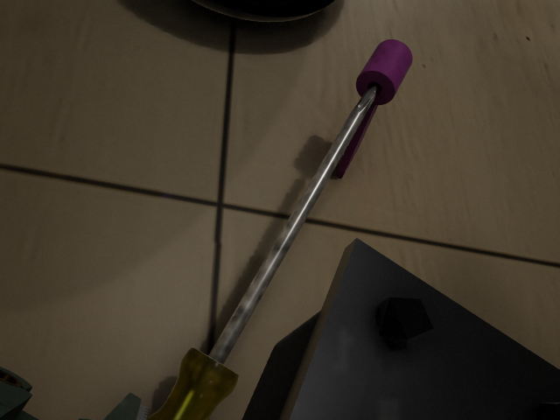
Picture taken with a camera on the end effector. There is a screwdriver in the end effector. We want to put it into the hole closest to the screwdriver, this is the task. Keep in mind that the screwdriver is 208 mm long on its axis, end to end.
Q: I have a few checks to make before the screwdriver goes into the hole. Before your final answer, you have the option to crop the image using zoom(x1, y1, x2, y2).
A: zoom(320, 50, 420, 150)
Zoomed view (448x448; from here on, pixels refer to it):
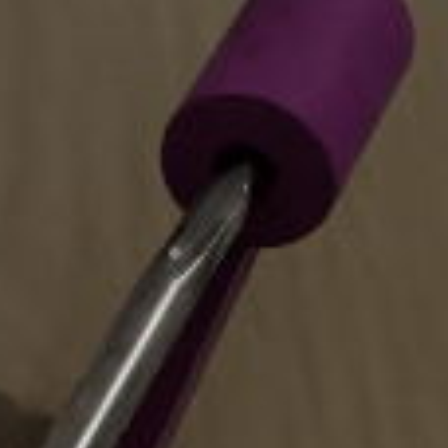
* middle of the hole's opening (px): [245, 173]
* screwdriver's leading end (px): [246, 166]
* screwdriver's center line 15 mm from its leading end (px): [175, 288]
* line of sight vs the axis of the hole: 40 deg
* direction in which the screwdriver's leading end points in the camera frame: [0.49, -0.81, 0.31]
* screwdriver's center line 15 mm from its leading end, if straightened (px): [189, 264]
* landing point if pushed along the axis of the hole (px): [251, 159]
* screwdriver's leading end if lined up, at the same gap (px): [241, 180]
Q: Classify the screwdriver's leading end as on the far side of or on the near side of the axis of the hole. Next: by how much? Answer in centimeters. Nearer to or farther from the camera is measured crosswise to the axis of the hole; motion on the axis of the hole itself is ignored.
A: 0.16 cm to the near side
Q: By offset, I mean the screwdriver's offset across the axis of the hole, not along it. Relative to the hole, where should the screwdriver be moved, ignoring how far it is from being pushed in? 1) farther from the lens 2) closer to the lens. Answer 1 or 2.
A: 1
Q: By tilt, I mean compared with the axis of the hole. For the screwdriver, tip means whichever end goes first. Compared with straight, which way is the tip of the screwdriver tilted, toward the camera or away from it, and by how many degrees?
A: Toward the camera, 14°
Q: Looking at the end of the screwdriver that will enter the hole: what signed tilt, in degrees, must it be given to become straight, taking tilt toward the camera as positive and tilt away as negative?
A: -14°
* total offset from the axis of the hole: 0.16 cm
